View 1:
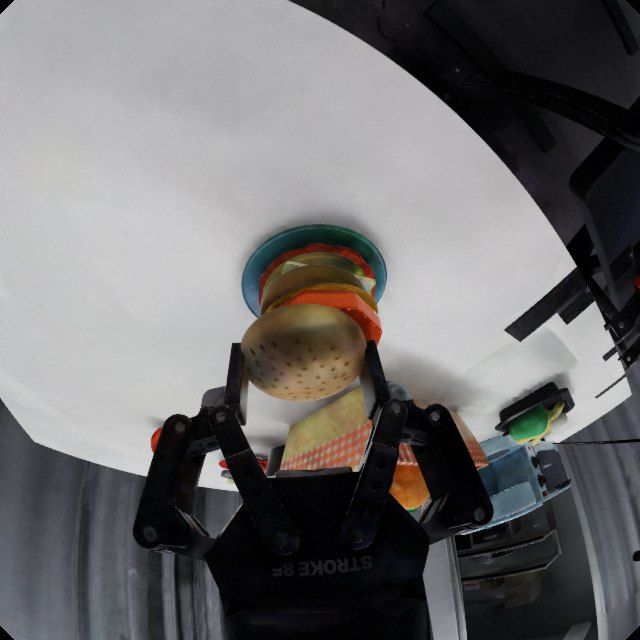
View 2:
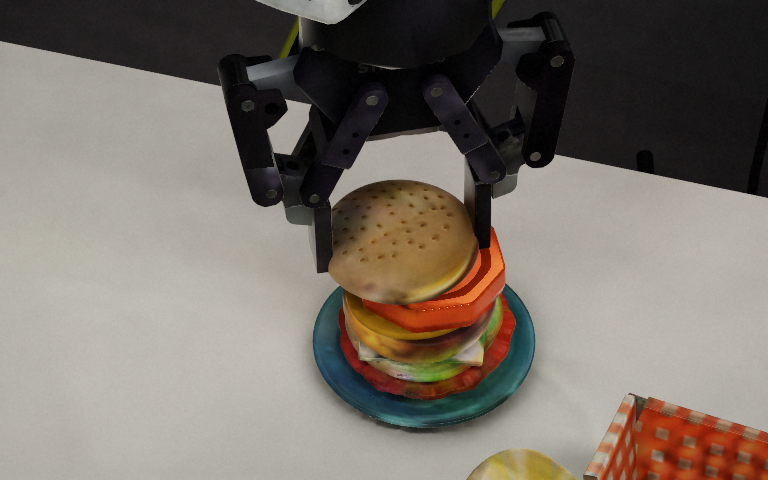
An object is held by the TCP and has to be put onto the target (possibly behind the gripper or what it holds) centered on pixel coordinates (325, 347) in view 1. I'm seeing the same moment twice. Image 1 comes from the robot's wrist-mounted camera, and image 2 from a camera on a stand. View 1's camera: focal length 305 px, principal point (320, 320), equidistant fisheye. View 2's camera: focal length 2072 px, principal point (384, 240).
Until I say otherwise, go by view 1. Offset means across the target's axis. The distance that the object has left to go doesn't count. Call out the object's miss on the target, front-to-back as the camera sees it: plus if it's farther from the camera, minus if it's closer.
-3.6 mm
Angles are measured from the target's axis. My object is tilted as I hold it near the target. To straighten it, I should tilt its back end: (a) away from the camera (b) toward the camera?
a
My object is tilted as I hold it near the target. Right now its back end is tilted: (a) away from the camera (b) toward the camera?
b
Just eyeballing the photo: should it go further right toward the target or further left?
It should go further right.
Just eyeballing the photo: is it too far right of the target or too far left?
It's too far left.
